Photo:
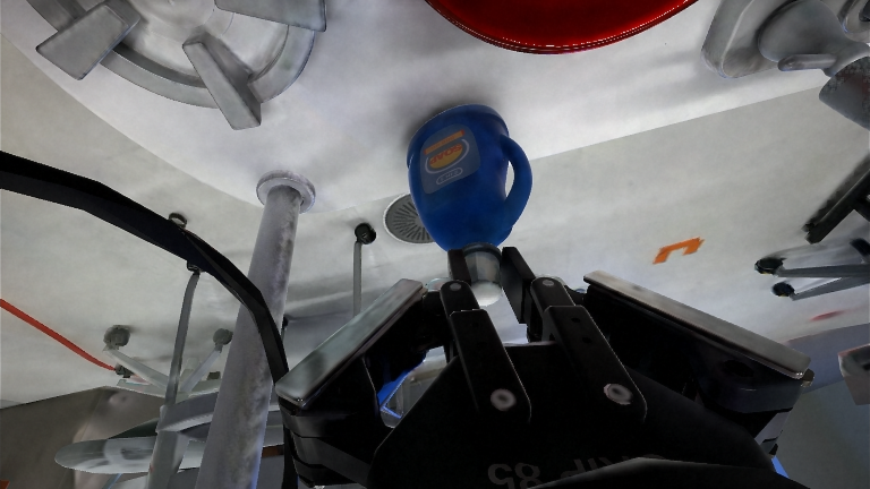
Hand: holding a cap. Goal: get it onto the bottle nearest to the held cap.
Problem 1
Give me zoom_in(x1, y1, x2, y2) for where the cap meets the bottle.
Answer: zoom_in(430, 200, 560, 330)
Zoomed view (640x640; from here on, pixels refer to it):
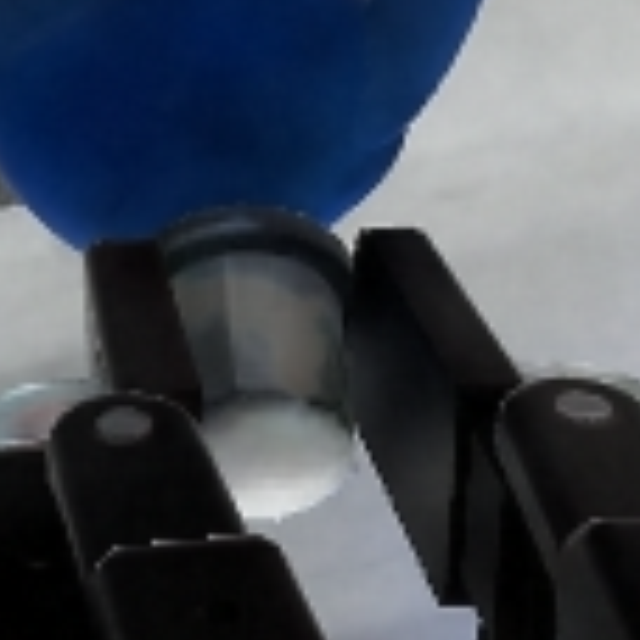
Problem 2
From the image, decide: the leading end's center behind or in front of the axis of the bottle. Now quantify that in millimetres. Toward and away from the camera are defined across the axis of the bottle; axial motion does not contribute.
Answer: 0.5 mm in front
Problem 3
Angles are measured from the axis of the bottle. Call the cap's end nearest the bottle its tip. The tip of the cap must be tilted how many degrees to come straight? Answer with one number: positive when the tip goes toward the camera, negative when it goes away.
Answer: +12.3°
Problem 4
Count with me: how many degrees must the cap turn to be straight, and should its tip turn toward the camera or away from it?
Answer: 12.3 degrees, toward the camera.
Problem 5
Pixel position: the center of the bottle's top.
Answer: (220, 218)
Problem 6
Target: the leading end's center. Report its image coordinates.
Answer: (237, 291)
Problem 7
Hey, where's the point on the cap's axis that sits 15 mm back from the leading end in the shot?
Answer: (249, 394)
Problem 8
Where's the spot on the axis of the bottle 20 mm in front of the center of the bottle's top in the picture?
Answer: (254, 368)
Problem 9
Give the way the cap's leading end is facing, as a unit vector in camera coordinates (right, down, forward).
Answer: [0.01, -0.67, 0.75]
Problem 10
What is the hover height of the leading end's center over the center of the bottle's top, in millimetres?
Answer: 10.4
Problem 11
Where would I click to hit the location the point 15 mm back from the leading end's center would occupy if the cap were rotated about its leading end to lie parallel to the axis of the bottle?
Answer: (264, 410)
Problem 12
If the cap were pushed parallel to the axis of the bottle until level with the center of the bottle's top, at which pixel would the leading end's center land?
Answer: (220, 216)
